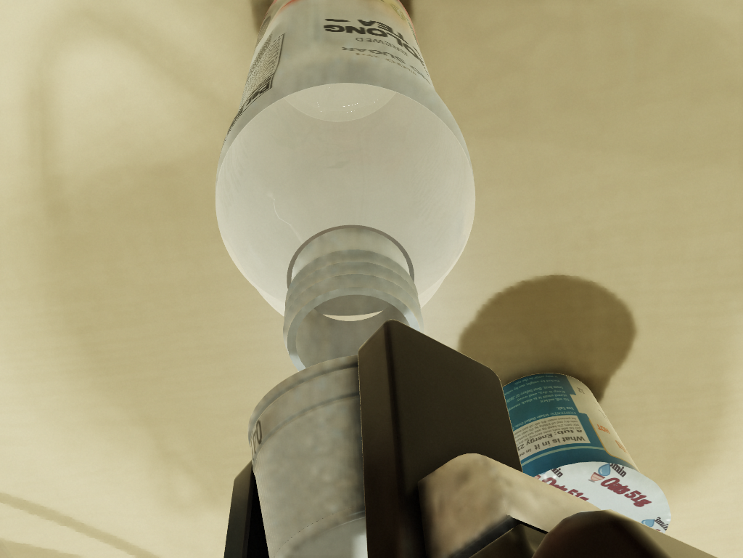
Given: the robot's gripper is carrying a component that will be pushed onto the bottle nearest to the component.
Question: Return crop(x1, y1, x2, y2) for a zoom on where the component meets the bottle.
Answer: crop(140, 188, 510, 558)
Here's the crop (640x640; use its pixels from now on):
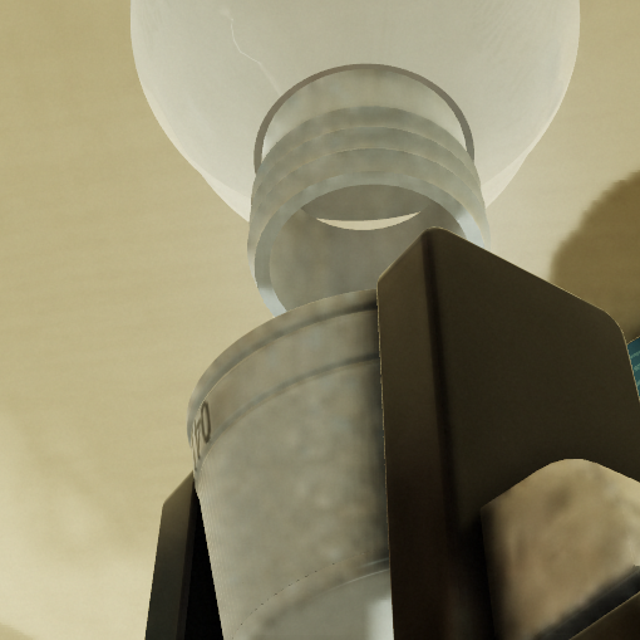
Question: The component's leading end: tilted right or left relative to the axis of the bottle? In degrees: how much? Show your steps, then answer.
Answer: Leading end at (362, 396)
10 mm back along its center line: (383, 493)
If it were straight, that would be at (366, 480)
The difference has a component of 16.8 px right
At about 11.6 px/mm, that's 16.8 / 11.6 = 1.4 mm
Its back end leans asin(1.4 / 10) = 8° that way, so its leading end points left
Answer: Left, 8°
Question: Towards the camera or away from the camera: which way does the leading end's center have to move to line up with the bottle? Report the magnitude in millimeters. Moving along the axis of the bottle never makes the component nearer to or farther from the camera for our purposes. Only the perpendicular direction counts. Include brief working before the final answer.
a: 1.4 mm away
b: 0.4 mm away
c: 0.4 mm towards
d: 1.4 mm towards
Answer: Leading end at (362, 396), bottle at (370, 267)
Gap along the axis ≈ 20.8 mm
Pushed straight on, it lands at (356, 257)
Its miss has a component of 10.5 px towards the camera
Scale that way ≈ 7.35 px/mm
Offset = 10.5 / 7.35 = 1.4 mm
Answer: a
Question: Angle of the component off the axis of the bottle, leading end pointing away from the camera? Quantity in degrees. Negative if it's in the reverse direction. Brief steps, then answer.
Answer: If it were straight, the component would be seen about 44° from end-on
It's seen about 57° from end-on
Its back end leans 57 - 44 = 13° away from the camera, so its leading end points towards the camera
Answer: -13
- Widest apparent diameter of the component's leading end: 352 px
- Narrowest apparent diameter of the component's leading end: 194 px
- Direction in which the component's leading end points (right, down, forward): [-0.20, -0.70, 0.68]
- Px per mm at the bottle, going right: 9.3
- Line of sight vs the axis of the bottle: 38°
